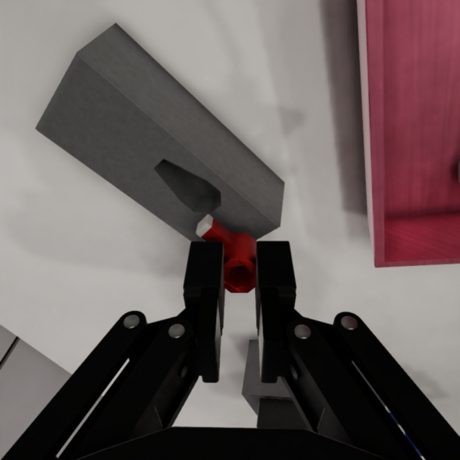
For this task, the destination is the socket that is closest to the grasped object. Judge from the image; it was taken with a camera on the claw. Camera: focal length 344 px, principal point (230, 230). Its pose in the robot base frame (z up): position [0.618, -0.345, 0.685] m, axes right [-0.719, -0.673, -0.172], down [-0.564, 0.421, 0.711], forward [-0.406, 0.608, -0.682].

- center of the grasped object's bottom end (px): (228, 240)
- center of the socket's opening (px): (188, 187)
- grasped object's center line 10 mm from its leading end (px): (227, 257)
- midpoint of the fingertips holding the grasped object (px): (239, 258)
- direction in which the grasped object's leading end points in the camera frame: [0.03, -0.49, 0.87]
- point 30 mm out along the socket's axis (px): (157, 262)
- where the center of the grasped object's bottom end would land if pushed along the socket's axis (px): (233, 219)
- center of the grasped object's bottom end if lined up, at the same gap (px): (180, 206)

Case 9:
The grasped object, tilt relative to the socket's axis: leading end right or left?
left

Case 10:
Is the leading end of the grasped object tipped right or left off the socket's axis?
left

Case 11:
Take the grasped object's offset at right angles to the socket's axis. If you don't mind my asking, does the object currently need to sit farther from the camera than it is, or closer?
closer

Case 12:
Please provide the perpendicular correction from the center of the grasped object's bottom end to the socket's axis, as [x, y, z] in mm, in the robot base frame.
[18.4, 1.3, 0.0]

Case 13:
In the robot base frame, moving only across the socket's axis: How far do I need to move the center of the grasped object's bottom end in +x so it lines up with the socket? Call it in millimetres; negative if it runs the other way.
18.4

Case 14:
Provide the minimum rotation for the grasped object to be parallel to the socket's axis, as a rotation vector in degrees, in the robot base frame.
[-18, -6, 0]

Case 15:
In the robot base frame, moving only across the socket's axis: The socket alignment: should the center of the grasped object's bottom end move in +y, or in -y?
+y

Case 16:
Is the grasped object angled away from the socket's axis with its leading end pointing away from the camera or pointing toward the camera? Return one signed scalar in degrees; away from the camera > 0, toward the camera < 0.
18

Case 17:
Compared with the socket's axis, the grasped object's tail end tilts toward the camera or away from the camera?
toward
